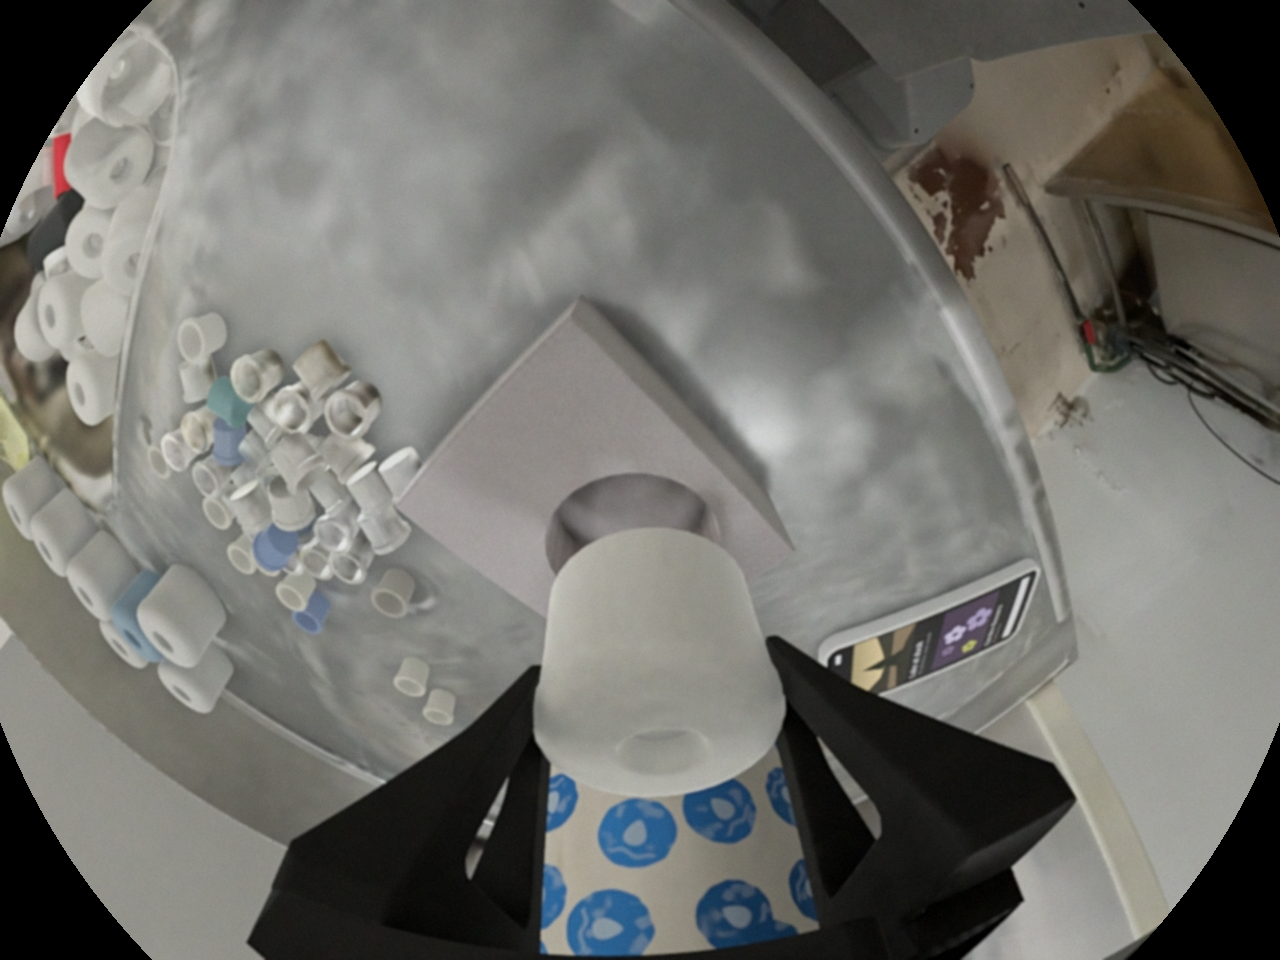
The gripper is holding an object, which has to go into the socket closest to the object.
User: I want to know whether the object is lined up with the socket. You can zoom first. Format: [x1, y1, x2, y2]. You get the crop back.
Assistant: [450, 360, 880, 790]
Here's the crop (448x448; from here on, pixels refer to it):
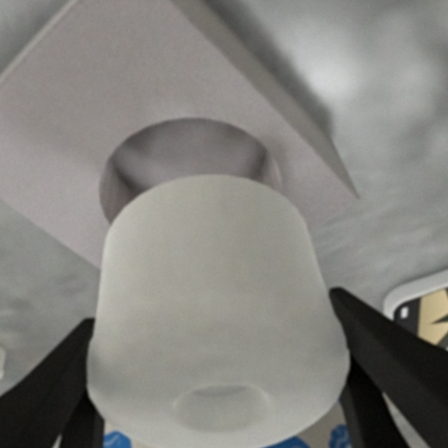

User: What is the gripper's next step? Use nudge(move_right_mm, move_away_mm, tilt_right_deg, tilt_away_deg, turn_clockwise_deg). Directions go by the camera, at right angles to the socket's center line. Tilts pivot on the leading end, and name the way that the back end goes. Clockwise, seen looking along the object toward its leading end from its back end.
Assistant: nudge(-4.1, 0.1, 0, 4, 0)

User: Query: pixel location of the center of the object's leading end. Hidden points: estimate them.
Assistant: (208, 260)

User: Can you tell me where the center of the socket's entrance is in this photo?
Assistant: (190, 197)

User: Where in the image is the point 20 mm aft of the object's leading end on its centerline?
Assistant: (212, 314)

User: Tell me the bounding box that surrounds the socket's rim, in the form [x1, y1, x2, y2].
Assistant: [99, 117, 281, 260]

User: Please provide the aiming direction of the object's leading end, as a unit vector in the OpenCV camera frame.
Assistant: [-0.04, -0.45, 0.89]

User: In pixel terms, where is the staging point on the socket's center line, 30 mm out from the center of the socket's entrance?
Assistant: (193, 265)

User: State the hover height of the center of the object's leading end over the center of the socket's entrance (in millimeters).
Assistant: 28.7

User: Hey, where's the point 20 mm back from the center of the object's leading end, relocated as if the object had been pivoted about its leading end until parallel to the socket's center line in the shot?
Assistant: (212, 317)

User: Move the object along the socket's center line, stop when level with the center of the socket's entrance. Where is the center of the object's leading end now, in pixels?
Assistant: (203, 196)

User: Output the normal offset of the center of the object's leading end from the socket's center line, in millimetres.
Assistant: 4.1

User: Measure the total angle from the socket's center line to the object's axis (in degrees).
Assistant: 4
